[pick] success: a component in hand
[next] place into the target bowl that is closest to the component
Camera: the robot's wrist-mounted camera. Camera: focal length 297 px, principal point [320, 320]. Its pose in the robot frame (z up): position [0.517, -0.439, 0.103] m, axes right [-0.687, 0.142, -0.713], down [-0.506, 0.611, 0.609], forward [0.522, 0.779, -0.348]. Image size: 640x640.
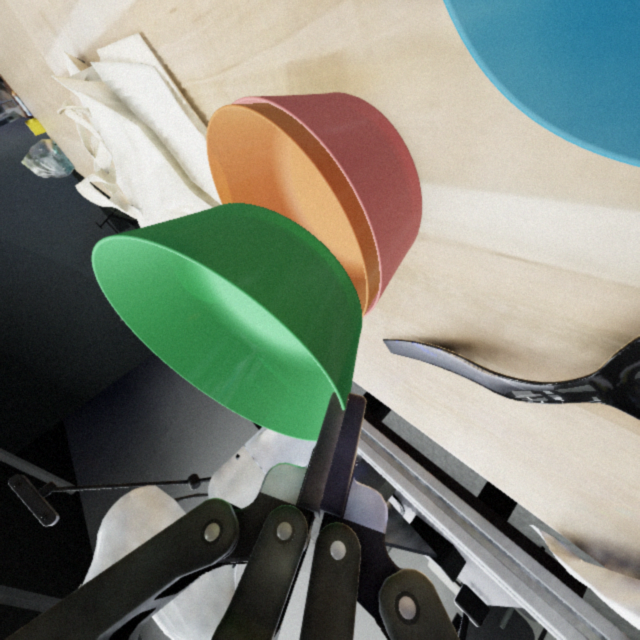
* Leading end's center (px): [276, 292]
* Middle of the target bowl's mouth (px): [281, 238]
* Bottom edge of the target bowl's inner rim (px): [342, 326]
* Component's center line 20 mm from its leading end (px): [254, 318]
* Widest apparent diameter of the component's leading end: 194 px
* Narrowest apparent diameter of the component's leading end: 111 px
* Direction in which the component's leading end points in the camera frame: [0.45, -0.68, 0.58]
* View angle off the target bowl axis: 66°
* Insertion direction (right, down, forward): [0.71, -0.61, 0.35]
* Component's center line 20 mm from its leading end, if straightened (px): [245, 315]

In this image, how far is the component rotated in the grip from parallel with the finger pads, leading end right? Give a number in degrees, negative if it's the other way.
10

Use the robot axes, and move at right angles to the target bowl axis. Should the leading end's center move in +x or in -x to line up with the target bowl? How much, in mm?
14.1 mm +x

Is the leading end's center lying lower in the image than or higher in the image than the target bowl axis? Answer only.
Lower

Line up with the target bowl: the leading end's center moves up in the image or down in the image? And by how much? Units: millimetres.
20.7 mm up

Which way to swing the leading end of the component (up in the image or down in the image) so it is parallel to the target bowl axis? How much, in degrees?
9° down

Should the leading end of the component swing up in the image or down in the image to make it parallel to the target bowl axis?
Down

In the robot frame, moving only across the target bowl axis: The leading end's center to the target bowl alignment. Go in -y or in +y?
-y

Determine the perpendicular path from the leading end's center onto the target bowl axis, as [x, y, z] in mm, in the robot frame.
[14.1, -15.2, 0.0]

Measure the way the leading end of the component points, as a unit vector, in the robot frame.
[0.33, 0.10, -0.94]

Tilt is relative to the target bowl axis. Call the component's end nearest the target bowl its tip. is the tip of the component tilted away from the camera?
yes

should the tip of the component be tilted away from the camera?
no
